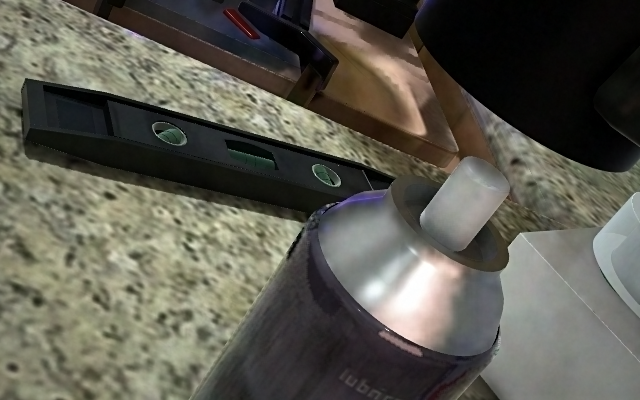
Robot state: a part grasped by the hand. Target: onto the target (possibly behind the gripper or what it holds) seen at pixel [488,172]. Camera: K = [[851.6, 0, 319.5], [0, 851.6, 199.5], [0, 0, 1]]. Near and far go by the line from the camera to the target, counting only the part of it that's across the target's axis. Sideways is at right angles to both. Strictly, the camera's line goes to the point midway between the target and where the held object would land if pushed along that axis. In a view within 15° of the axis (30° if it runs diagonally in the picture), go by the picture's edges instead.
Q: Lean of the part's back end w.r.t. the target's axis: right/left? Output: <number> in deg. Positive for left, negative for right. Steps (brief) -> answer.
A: Leading end at (524, 86)
10 mm back along its center line: (555, 45)
If it were straight, that would be at (555, 45)
The difference has a component of 0.2 px left
At about 5.26 px/mm, that's 0.2 / 5.26 = 0.0 mm
Its back end leans asin(0.0 / 10) = 0° that way
Answer: 0
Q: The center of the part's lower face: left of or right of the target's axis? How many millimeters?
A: Left, 4.7 mm
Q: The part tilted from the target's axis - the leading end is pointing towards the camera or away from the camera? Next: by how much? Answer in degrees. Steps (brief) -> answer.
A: If it were straight, the part would be seen about 75° from end-on
It's seen about 75° from end-on
Its back end leans 75 - 75 = 0°
Answer: 0°
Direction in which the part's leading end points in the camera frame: [-0.48, 0.73, 0.48]
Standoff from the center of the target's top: 18.6 mm
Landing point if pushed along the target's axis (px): (470, 158)
